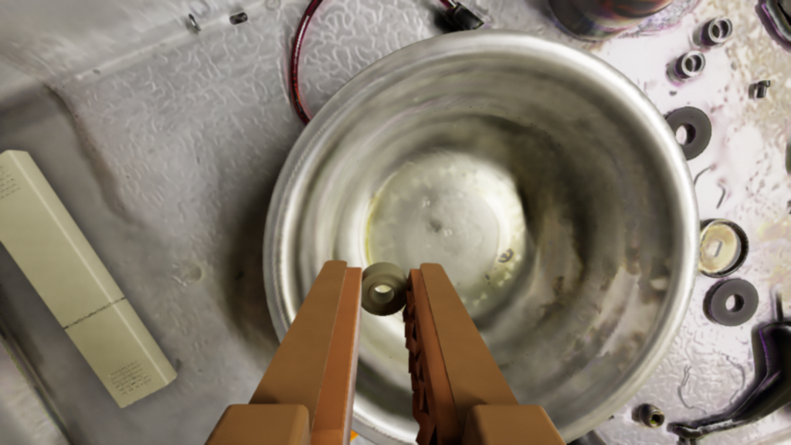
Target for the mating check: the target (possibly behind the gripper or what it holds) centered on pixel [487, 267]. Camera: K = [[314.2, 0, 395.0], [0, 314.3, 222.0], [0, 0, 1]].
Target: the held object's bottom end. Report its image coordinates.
(383, 283)
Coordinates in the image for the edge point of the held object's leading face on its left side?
(358, 284)
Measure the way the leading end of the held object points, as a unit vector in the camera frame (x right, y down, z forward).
[-0.04, -0.35, 0.94]
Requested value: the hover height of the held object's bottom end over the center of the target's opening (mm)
34.0 mm
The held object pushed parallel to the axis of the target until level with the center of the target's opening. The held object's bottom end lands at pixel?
(382, 248)
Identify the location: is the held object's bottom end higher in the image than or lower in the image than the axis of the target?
higher
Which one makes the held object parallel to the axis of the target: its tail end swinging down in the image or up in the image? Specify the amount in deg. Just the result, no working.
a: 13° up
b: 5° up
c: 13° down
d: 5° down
a
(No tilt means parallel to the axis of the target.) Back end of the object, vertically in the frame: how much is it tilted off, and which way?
13°, down
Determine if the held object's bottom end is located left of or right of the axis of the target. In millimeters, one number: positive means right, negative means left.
-33.1
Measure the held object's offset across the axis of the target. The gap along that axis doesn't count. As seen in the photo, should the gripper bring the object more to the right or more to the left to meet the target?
It should bring it more to the right.
